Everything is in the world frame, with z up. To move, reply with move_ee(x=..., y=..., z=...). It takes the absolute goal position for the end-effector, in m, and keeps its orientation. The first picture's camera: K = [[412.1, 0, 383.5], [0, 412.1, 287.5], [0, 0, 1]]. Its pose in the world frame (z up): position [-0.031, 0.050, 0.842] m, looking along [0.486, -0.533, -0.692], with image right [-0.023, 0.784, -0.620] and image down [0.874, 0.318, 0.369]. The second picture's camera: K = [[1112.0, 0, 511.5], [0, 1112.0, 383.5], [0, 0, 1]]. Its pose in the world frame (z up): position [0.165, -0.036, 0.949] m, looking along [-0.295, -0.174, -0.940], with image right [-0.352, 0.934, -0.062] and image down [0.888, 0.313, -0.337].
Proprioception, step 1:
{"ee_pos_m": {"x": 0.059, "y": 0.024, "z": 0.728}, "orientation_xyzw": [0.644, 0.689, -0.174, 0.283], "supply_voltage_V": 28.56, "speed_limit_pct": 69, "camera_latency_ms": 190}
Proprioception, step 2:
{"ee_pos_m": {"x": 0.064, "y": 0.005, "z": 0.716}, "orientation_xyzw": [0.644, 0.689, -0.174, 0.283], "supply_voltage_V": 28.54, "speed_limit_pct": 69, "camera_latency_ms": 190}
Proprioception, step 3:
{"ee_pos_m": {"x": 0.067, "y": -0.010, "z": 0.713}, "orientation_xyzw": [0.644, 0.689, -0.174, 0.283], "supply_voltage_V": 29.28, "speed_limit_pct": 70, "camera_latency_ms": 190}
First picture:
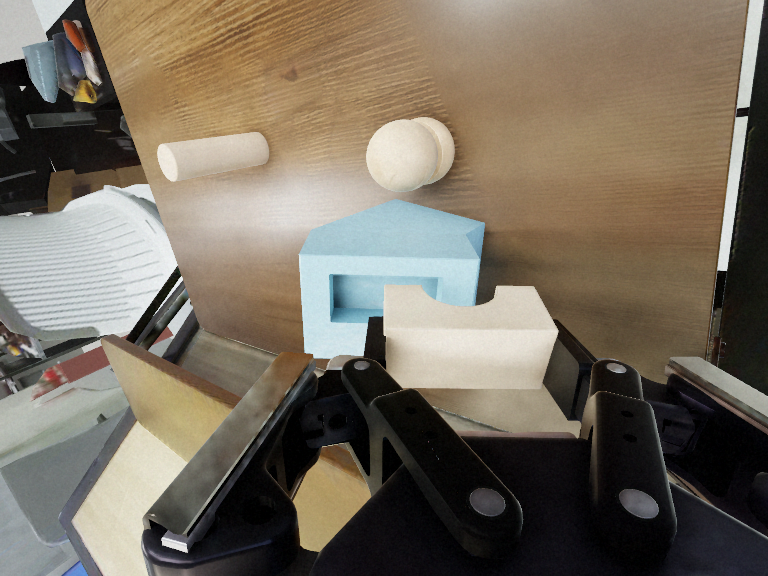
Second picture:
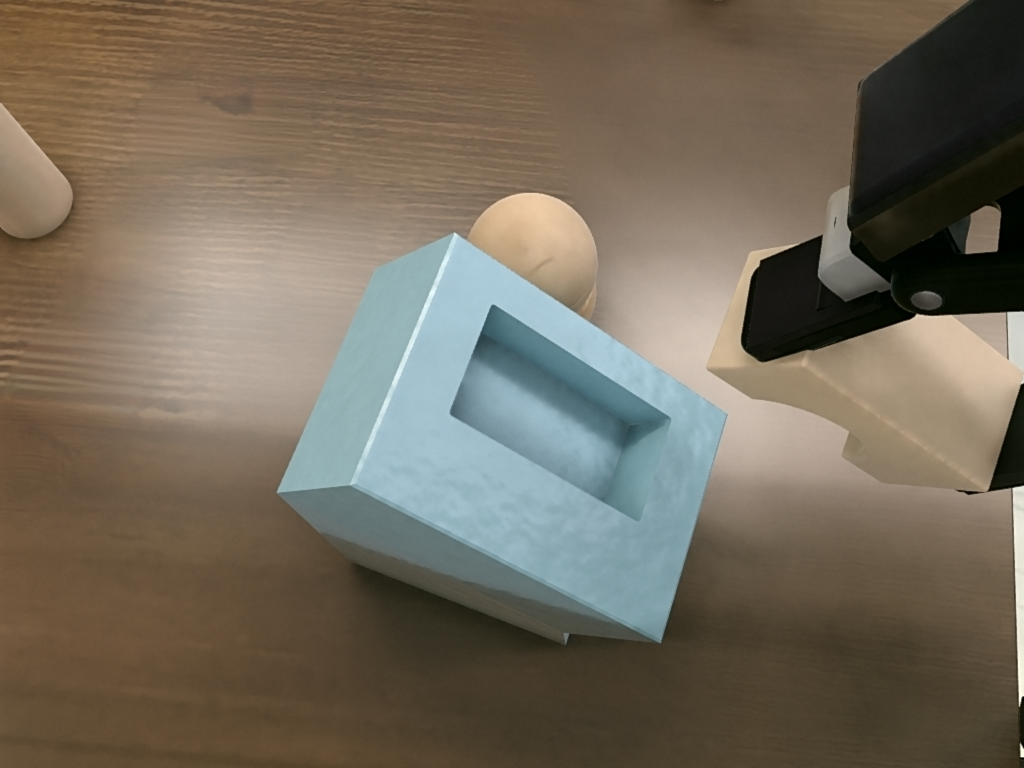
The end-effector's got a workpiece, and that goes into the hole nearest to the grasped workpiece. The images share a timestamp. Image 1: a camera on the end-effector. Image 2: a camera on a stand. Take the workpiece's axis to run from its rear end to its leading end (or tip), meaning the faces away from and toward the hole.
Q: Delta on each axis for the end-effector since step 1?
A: {"x": 0.008, "y": -0.034, "z": -0.015}
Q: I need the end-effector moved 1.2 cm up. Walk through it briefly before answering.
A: Now at {"x": 0.067, "y": -0.010, "z": 0.713}
Move by {"x": 0.000, "y": 0.000, "z": 0.012}
x: 0.067 + 0.000 = 0.067
y: -0.010 + 0.000 = -0.010
z: 0.713 + 0.012 = 0.725
Final answer: move_ee(x=0.067, y=-0.010, z=0.725)
